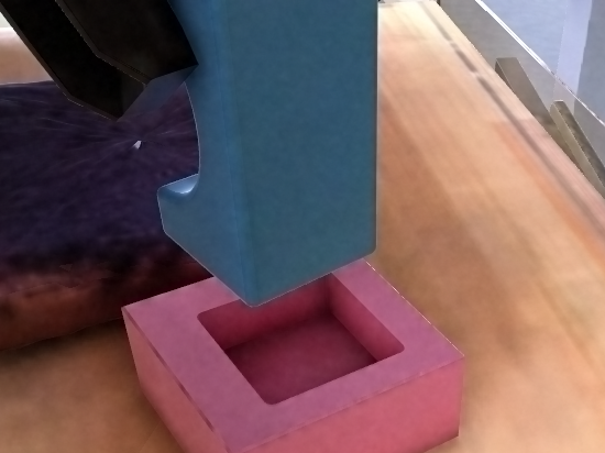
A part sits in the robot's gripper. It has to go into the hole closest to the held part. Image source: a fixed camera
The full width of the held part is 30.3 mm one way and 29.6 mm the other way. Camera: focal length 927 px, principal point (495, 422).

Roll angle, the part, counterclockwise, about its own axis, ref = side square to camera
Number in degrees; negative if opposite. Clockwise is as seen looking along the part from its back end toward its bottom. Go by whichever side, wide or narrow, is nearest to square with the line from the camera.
32

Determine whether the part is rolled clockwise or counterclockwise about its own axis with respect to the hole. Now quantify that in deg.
Counterclockwise, 7°

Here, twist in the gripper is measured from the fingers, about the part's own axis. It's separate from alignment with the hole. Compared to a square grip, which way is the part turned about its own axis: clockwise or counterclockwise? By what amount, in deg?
0°

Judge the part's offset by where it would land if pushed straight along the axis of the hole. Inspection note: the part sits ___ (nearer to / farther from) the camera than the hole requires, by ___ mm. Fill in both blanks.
Nearer to, 2.0 mm

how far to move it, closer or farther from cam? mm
farther, 2.0 mm

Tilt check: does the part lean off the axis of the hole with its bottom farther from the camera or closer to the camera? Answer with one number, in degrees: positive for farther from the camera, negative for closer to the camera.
1
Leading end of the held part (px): (271, 244)
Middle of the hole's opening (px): (300, 332)
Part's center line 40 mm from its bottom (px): (253, 43)
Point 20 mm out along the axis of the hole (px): (294, 255)
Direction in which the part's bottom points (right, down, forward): [-0.10, 0.69, 0.72]
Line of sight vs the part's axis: 54°
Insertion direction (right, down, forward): [-0.09, 0.70, 0.71]
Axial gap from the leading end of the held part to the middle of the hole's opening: 24.3 mm
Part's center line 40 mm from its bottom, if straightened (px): (251, 41)
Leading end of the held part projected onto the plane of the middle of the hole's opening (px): (280, 339)
